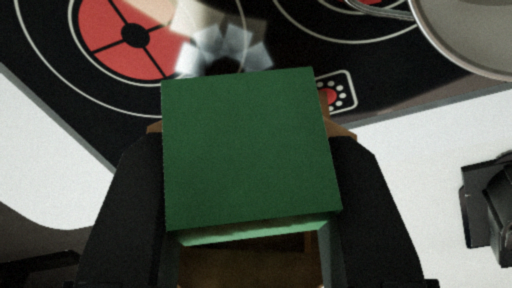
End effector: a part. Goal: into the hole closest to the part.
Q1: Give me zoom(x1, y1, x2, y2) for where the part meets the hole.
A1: zoom(110, 28, 370, 288)
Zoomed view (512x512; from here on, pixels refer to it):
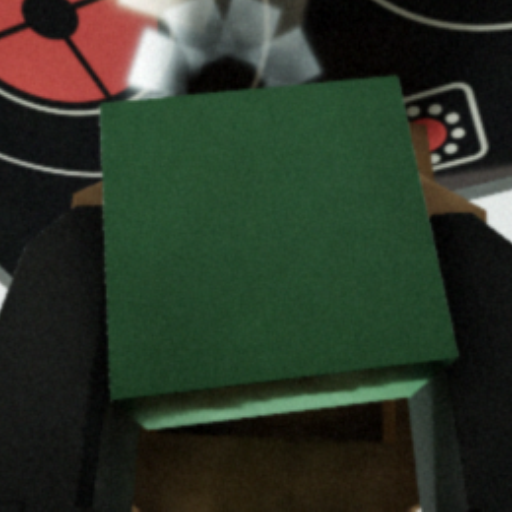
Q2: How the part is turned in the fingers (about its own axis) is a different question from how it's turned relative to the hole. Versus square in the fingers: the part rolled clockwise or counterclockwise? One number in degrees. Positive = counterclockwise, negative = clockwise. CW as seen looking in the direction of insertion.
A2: 7
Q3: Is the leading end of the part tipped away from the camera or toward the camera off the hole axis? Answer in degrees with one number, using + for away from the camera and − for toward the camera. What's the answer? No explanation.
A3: 0
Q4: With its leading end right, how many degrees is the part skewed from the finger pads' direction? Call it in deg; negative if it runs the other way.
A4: 0
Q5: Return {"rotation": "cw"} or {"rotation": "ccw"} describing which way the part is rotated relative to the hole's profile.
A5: {"rotation": "ccw"}
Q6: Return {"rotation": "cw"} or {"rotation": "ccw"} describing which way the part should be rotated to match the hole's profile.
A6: {"rotation": "cw"}
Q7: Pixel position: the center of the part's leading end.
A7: (267, 287)
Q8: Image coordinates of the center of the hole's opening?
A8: (274, 317)
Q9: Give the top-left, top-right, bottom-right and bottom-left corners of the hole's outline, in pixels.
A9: (166, 205), (392, 215), (395, 443), (141, 432)
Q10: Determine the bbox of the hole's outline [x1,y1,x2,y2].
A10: [141, 205, 395, 443]
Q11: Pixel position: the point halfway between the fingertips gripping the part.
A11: (276, 243)
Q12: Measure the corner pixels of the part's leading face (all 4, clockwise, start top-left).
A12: (132, 189), (371, 164), (415, 396), (145, 430)
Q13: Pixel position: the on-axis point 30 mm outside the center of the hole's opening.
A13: (272, 257)
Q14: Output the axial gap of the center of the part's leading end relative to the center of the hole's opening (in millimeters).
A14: 16.2 mm
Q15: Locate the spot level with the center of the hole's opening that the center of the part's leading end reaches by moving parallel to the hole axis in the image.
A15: (268, 316)
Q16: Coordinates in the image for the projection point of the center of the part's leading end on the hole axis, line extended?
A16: (273, 288)
